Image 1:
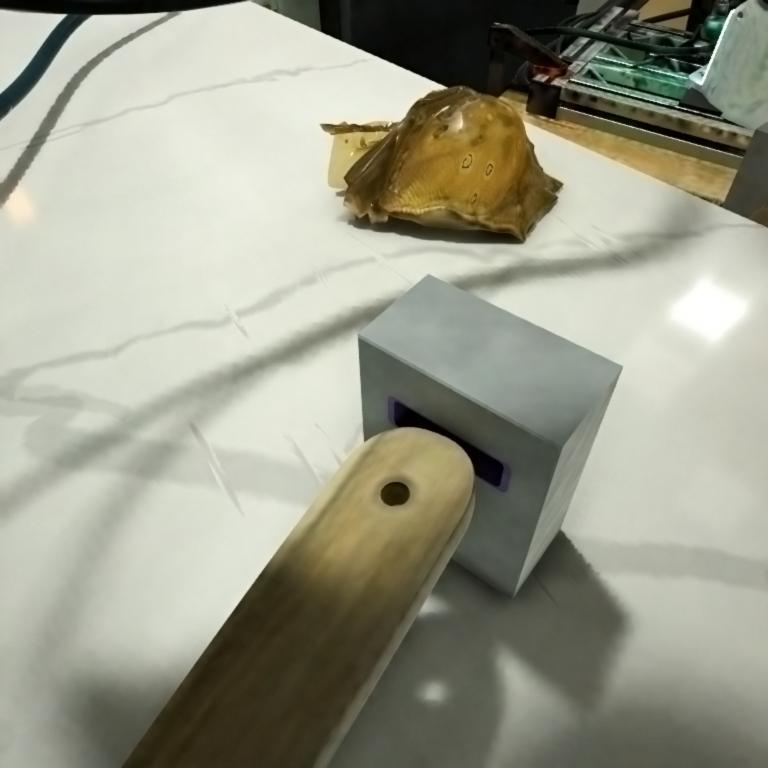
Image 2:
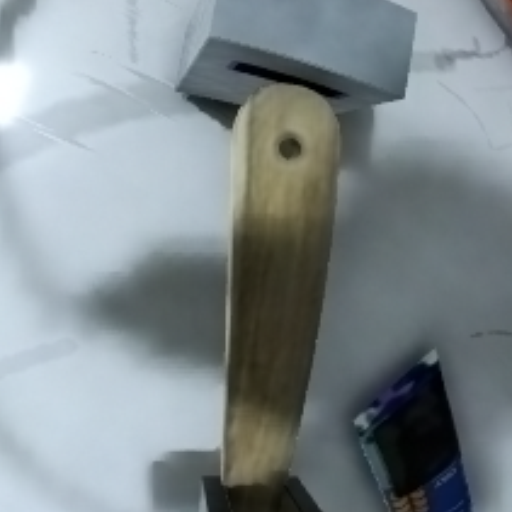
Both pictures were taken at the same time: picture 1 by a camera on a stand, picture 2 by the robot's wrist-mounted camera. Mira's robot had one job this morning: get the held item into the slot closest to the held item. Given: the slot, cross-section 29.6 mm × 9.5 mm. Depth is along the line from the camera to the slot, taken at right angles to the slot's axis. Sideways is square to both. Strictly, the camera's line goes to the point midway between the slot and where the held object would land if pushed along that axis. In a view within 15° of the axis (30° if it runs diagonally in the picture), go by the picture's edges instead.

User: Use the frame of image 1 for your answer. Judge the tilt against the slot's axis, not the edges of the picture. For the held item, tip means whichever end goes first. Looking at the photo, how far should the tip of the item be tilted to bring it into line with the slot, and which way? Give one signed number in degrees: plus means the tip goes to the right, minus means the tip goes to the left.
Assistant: 8°
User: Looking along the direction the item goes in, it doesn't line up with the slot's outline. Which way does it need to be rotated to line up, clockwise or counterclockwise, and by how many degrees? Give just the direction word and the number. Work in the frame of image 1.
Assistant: clockwise 5
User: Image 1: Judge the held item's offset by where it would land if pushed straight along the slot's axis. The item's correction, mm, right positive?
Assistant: 1.3 mm
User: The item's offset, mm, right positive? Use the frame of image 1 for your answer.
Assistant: -1.3 mm
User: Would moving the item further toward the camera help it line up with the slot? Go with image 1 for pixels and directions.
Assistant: No
